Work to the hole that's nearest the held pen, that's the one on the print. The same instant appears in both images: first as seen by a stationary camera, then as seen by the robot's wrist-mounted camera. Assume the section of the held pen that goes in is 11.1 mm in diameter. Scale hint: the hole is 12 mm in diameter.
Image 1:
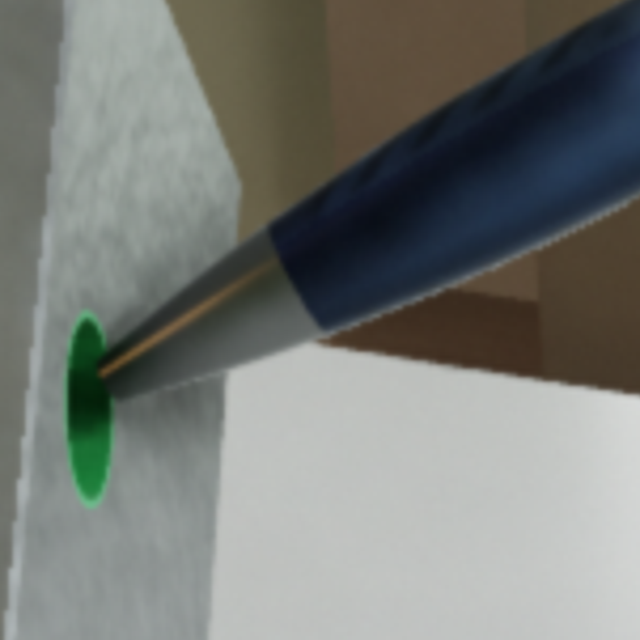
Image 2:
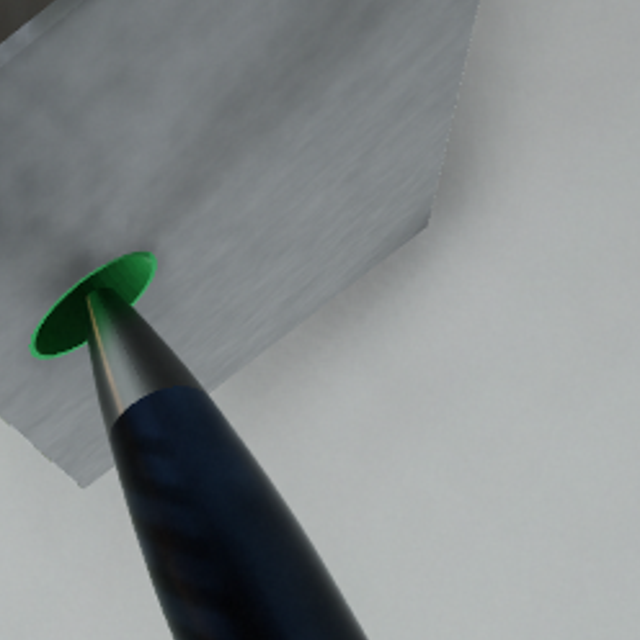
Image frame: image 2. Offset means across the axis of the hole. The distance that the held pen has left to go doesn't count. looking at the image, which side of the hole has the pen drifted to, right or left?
right

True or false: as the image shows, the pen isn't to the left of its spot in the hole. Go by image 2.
True

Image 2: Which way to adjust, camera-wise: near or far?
Far.

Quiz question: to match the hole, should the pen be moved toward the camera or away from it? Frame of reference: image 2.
Away from it

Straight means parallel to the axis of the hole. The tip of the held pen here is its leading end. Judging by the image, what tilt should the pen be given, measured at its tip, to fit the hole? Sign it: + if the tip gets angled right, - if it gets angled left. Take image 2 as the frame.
-9°

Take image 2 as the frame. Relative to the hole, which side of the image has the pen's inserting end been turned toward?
Right

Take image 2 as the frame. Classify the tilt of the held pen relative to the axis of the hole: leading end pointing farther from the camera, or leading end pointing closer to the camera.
Farther
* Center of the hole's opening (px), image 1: [89, 409]
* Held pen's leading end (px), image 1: [108, 381]
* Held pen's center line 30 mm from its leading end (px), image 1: [512, 163]
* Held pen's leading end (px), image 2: [101, 302]
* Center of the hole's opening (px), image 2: [93, 307]
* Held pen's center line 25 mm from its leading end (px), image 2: [214, 534]
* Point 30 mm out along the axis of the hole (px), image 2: [317, 592]
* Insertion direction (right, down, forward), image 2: [-0.58, -0.78, 0.21]
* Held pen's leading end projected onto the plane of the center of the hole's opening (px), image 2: [94, 293]
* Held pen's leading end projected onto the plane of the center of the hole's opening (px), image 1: [94, 382]
